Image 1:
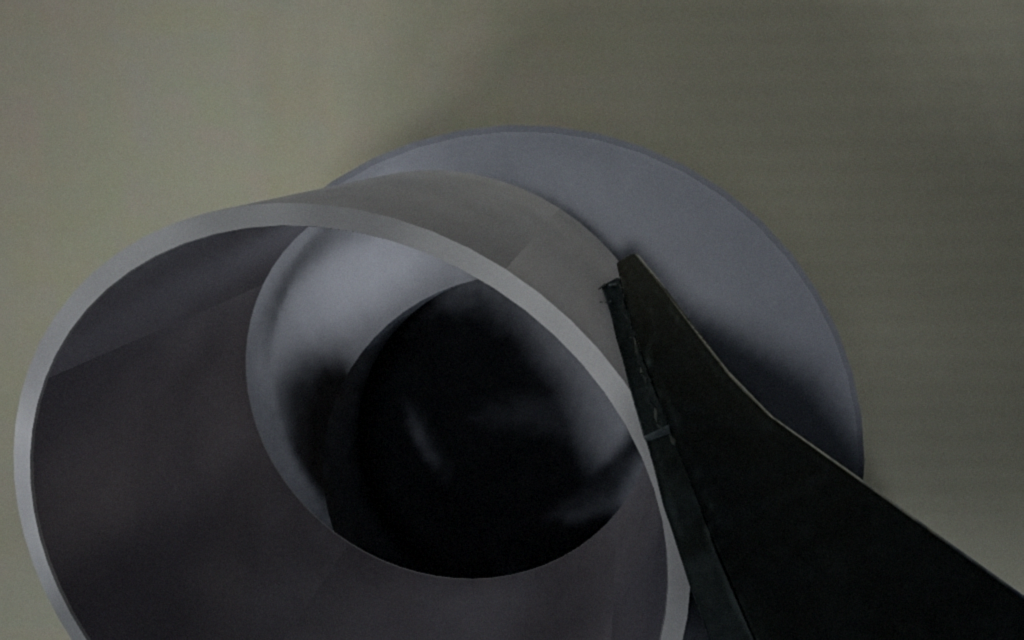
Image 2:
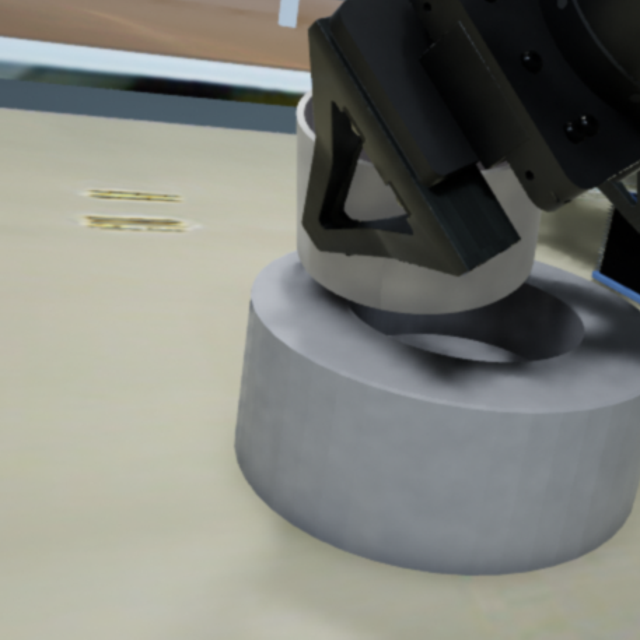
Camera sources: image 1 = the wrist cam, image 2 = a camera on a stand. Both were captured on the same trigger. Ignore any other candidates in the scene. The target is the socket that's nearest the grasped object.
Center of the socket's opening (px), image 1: (519, 473)
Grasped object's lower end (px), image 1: (440, 397)
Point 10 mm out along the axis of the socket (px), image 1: (519, 489)
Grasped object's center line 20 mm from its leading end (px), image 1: (405, 447)
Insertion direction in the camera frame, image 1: [0.02, -0.09, 1.00]
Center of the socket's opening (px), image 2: (467, 307)
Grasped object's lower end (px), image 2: (417, 244)
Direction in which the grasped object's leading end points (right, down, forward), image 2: [-0.13, 0.85, 0.51]
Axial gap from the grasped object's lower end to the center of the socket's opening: 15 mm
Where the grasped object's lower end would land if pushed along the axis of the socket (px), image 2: (410, 285)
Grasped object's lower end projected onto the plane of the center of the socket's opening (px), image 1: (450, 382)

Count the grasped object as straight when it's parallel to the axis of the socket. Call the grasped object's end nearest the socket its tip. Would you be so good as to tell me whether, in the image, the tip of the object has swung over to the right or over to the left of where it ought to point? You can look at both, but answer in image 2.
It has swung 3.8° over to the right.

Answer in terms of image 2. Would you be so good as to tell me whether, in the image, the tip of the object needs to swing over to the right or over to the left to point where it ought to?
It needs to swing 3.8° over to the left.

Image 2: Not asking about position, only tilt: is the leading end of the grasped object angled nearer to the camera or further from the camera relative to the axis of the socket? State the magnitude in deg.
Further, 13.7°

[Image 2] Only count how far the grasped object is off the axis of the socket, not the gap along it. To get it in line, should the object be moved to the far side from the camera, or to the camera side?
To the camera side, 12 mm.
